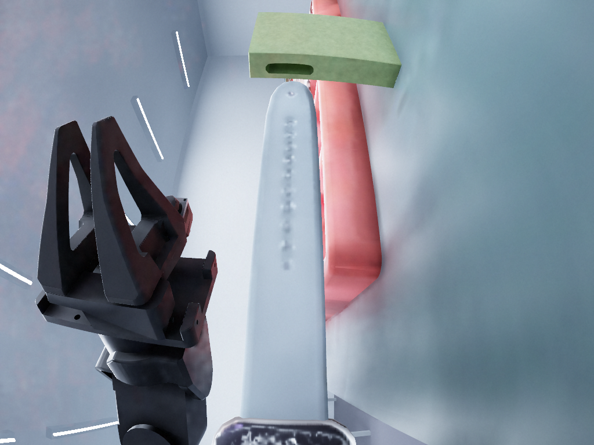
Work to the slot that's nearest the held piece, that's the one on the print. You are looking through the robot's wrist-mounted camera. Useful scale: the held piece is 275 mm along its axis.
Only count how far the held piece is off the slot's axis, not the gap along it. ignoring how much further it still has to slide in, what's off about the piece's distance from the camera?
it's too close
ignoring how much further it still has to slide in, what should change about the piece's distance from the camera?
make it farther
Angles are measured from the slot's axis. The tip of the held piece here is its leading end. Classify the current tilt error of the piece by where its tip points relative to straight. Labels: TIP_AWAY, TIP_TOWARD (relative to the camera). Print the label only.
TIP_AWAY
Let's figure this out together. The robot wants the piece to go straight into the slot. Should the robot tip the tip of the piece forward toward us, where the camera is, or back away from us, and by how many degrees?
Forward toward us, 3.9 degrees.
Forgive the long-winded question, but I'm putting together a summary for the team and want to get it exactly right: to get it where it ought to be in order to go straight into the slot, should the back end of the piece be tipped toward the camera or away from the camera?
Away
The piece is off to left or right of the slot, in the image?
Right
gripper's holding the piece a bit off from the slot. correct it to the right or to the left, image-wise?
to the left
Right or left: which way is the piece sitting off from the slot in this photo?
right
